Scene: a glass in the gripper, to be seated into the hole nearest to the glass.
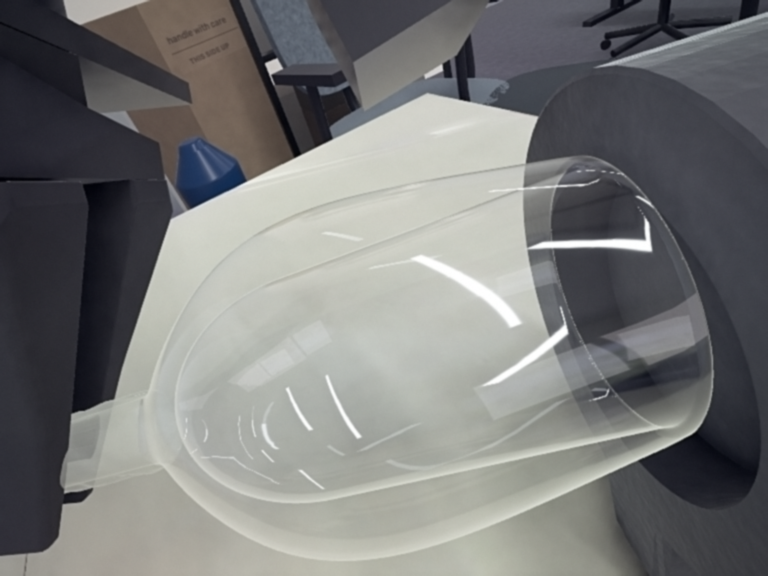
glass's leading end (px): (610, 294)
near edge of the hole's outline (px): (729, 314)
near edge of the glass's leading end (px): (691, 260)
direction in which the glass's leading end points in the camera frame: [0.96, -0.29, -0.06]
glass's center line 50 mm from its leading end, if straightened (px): (373, 363)
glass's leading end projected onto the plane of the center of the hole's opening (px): (614, 293)
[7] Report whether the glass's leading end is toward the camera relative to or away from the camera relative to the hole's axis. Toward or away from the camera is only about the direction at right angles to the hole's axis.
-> toward
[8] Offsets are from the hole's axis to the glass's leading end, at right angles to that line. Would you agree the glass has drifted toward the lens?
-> Yes
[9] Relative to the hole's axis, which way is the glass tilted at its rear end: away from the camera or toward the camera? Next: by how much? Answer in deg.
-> away, 1 degree
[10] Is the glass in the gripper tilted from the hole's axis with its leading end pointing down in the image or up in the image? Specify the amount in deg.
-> 0 degrees
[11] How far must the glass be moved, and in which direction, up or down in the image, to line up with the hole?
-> 8 mm down
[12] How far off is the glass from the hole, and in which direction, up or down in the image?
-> 8 mm up
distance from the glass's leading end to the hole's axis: 10 mm
